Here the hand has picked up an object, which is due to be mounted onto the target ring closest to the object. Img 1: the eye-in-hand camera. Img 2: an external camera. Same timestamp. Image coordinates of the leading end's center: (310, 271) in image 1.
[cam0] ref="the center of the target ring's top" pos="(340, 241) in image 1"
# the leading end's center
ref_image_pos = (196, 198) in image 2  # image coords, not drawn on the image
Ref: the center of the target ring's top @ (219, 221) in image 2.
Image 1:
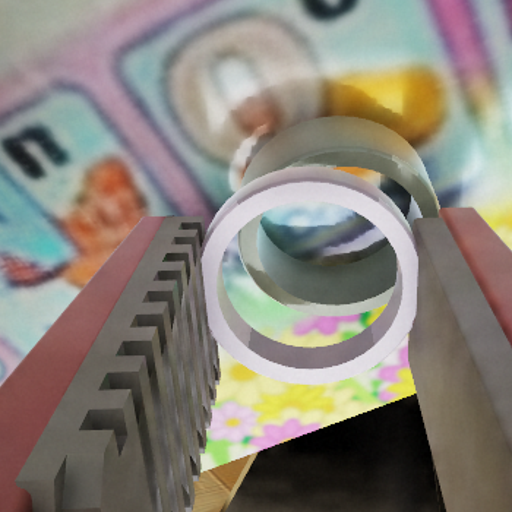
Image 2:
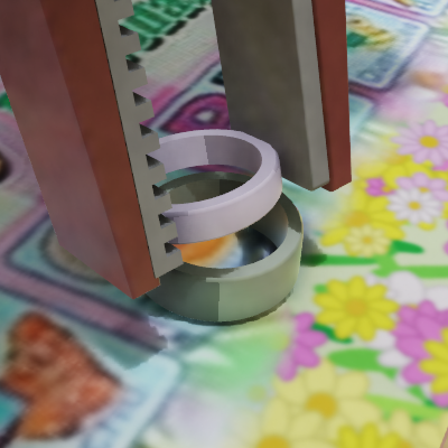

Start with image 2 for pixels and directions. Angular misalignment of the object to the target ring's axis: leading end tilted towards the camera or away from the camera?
Towards
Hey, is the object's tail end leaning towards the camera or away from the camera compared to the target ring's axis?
Away
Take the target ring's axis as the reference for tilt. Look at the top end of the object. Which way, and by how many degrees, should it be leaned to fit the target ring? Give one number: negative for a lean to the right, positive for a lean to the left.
-10.8°
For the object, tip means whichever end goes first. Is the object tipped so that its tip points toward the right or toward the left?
Its tip points toward the right.
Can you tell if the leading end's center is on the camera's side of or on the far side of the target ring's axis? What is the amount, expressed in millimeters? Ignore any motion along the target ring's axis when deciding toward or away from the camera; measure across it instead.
Camera's side, 2.2 mm
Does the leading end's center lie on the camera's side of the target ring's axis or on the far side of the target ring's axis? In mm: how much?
Camera's side, 2.2 mm
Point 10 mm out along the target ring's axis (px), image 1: (349, 295)
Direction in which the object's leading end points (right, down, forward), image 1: [-0.02, -0.43, 0.90]
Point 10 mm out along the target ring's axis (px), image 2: (222, 165)
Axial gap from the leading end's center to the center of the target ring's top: 5.9 mm
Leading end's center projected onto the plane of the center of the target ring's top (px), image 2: (195, 230)
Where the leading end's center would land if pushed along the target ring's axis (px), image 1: (306, 240)
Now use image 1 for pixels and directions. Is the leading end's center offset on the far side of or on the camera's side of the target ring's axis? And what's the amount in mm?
Camera's side, 0.7 mm
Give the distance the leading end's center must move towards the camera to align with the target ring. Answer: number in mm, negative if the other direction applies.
-0.7
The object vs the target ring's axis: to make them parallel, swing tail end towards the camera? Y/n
No
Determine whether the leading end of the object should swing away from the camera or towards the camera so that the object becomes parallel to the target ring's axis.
Towards
